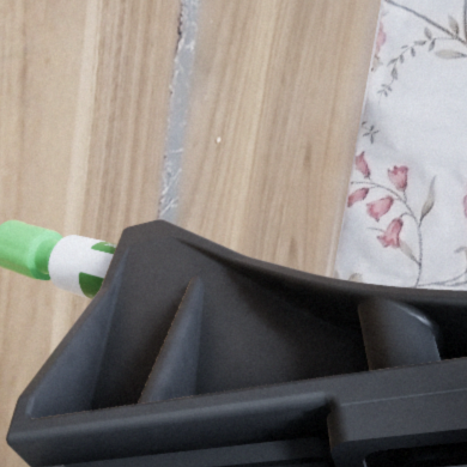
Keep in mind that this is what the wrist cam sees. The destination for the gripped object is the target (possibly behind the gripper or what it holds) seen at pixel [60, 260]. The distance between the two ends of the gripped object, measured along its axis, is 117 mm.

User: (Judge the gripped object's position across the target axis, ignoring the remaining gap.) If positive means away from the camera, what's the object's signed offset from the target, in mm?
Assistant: -3.2 mm
